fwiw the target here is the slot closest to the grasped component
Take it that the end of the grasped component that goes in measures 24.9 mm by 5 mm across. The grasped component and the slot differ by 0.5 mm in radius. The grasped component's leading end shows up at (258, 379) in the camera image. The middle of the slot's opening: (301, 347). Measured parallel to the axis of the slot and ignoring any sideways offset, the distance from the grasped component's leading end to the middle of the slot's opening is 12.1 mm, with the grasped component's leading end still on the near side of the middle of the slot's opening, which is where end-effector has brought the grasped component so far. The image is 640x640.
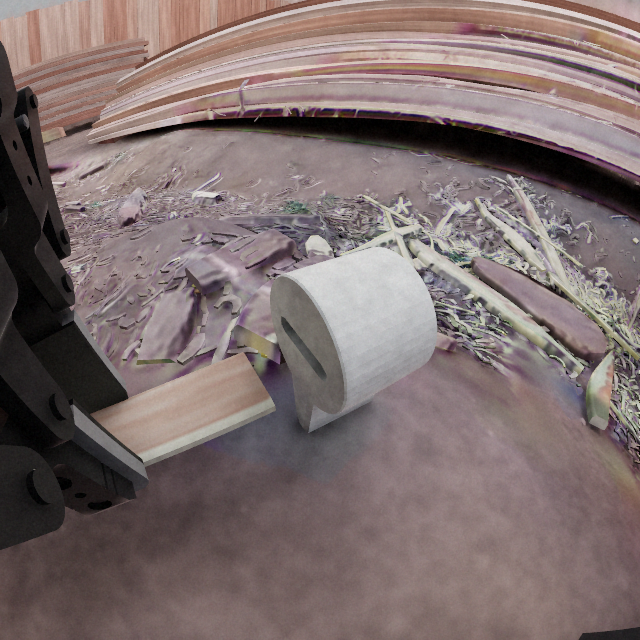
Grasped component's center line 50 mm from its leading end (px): (117, 437)
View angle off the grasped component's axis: 80 degrees
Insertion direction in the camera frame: [0.85, -0.33, 0.41]
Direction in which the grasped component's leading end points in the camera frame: [0.85, -0.34, 0.40]
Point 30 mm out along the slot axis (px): (203, 387)
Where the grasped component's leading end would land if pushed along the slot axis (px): (290, 365)
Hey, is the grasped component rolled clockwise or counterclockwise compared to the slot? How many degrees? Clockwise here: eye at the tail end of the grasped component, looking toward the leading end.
Counterclockwise, 1 degree
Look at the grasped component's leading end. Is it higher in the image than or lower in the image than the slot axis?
Lower
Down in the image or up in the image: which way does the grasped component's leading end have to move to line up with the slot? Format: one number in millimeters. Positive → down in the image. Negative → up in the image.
-4
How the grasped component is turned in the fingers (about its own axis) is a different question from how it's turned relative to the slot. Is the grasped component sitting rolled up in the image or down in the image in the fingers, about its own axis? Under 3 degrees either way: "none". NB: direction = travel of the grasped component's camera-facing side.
none
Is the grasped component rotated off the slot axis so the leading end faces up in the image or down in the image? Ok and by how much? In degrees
0 degrees
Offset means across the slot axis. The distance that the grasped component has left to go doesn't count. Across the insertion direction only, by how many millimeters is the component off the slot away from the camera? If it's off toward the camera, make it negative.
+17 mm
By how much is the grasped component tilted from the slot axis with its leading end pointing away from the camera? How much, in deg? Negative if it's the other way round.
-1
